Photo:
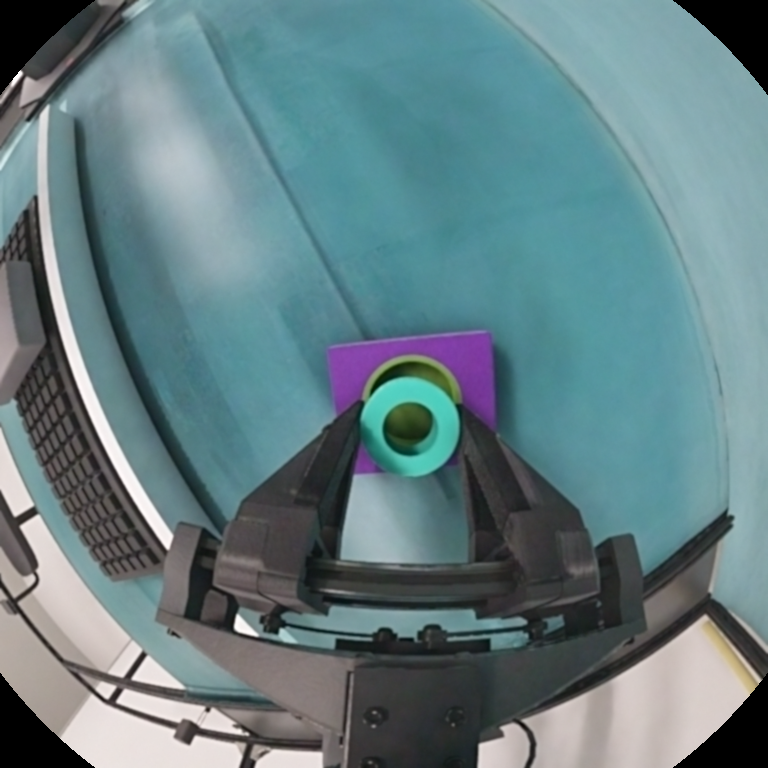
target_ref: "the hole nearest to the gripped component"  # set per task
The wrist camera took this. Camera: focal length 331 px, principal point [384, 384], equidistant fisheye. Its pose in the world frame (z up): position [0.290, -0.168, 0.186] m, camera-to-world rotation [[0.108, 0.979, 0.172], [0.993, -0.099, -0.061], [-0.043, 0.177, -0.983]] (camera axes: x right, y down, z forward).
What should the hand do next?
Swing the gripped component's tail end 7° away from the viewer, pivoting on its leading end. Shift the gripped component 0.0028 m to the right and 0.0063 m toward the viewer. Then push it straight in.
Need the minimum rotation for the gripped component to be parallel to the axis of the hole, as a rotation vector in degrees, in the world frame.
[1, 7, 0]
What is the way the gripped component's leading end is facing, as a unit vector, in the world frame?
[0.12, -0.02, -0.99]
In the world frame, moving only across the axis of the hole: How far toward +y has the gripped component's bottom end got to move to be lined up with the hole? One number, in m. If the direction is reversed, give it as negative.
+0.0026
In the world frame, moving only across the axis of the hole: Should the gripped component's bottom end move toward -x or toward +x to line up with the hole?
-x
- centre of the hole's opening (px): [412, 405]
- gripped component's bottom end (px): [408, 421]
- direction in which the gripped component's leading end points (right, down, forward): [0.04, -0.06, 1.00]
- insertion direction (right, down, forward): [0.04, -0.18, 0.98]
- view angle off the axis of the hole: 14°
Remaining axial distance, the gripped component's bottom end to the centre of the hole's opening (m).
Unclear from nearly end-on: roughly 0.0020 to 0.0190 m. A look from the side would settle it.
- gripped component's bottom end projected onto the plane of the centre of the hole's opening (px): [408, 418]
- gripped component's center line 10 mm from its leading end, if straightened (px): [409, 428]
